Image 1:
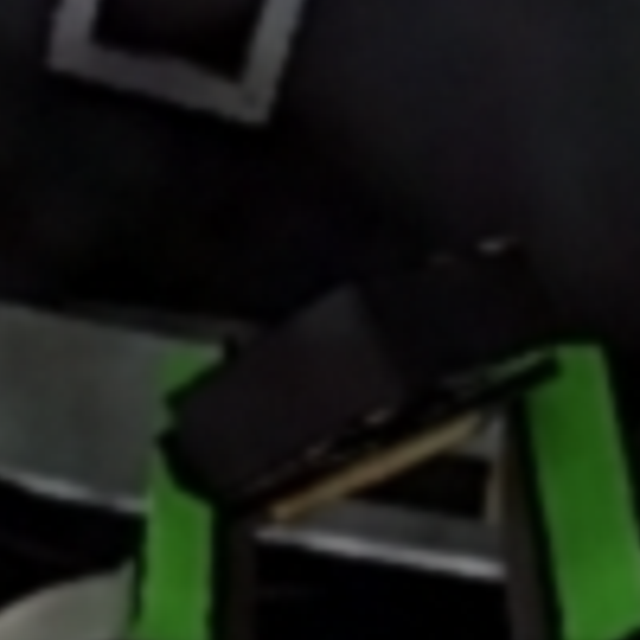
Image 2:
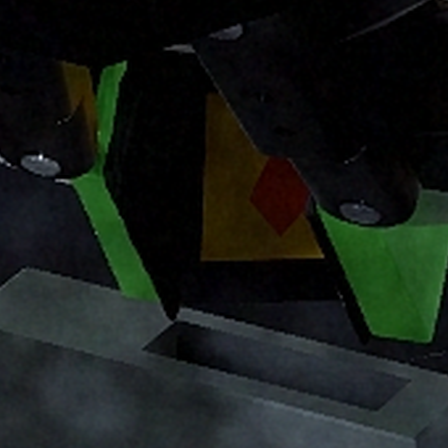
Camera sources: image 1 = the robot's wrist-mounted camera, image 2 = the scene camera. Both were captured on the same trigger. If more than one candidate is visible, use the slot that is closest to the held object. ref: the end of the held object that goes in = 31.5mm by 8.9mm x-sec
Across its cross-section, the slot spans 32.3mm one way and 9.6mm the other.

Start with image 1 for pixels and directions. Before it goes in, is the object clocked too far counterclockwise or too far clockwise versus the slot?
counterclockwise
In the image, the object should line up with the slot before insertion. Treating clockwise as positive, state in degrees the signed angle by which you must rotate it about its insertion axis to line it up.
+35°
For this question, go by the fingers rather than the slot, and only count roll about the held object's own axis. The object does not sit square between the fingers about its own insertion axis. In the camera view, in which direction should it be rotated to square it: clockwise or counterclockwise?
Clockwise
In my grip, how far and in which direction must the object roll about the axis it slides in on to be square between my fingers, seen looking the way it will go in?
23° clockwise
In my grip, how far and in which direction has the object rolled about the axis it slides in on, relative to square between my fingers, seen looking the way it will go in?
23° counterclockwise
